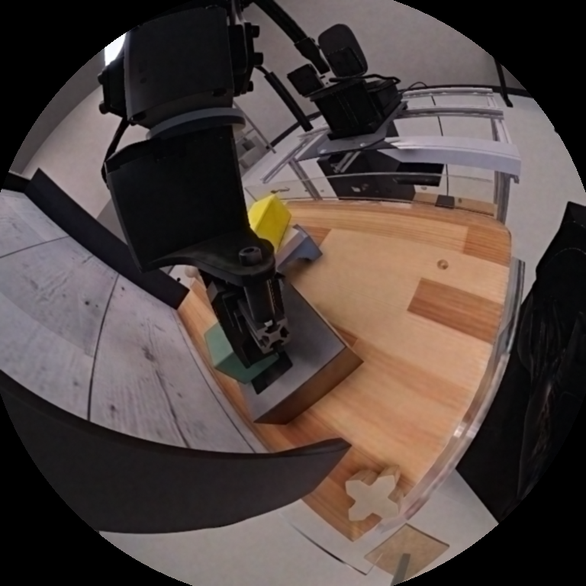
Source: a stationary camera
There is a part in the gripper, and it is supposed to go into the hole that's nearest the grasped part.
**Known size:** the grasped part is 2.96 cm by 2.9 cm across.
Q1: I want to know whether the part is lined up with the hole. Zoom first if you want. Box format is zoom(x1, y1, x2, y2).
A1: zoom(200, 290, 330, 420)
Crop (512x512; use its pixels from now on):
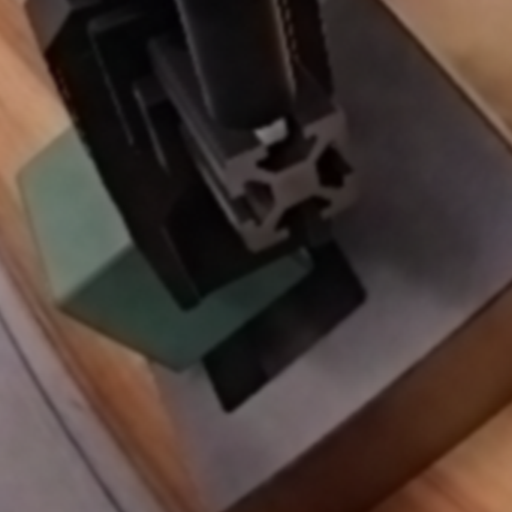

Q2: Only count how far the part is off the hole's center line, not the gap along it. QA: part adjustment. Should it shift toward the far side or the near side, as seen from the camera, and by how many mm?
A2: Near side, 9.0 mm

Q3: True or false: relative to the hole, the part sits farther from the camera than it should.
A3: True

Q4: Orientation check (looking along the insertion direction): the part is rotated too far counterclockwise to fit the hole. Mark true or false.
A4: True

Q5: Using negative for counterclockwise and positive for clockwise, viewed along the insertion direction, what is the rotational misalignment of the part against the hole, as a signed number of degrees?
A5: -3.0°

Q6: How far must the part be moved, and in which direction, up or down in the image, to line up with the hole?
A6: 0.8 mm down

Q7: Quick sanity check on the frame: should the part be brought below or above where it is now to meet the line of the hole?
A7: Below

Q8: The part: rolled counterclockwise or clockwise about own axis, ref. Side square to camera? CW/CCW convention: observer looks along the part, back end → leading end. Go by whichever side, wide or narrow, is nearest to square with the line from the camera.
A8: clockwise

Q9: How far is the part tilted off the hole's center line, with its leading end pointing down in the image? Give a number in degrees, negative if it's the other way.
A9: 7.6

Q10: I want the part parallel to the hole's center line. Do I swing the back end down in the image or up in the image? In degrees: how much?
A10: down, 7.6°
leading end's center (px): (213, 261)
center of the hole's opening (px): (256, 285)
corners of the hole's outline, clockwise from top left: (165, 273), (286, 160), (369, 297), (226, 417)
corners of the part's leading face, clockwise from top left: (124, 252), (245, 153), (320, 269), (180, 378)
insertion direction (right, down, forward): [0.53, 0.50, 0.68]
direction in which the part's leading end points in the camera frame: [0.43, 0.60, 0.68]
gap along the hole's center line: 2.2 mm
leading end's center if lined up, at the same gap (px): (247, 281)
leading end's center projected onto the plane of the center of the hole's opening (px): (222, 265)
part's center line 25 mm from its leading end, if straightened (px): (101, 208)
